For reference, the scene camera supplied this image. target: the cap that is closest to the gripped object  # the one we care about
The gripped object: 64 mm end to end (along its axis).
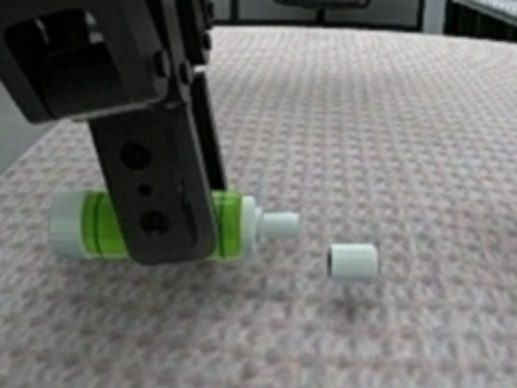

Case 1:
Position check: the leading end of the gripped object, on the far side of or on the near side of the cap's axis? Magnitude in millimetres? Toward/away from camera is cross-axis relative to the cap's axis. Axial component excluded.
Hard to tell from this view: probably between 10.0 mm to the near side and 12.0 mm to the far side. I'd look again from closer, or from another side.
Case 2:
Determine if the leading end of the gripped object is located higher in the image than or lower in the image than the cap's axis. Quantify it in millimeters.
9.3 mm higher
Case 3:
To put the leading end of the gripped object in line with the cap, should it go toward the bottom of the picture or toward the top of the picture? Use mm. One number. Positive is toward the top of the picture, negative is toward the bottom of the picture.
-9.3
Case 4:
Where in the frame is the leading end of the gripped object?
[298, 225]
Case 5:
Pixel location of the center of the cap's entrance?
[329, 262]
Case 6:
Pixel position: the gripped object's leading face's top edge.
[298, 213]
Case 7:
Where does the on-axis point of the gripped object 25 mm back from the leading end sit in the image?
[201, 224]
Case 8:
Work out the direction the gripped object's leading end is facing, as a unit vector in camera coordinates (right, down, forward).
[1.00, 0.01, 0.01]
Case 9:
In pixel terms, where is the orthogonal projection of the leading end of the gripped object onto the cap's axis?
[298, 262]
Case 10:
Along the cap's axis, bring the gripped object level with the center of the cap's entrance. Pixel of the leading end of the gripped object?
[328, 226]
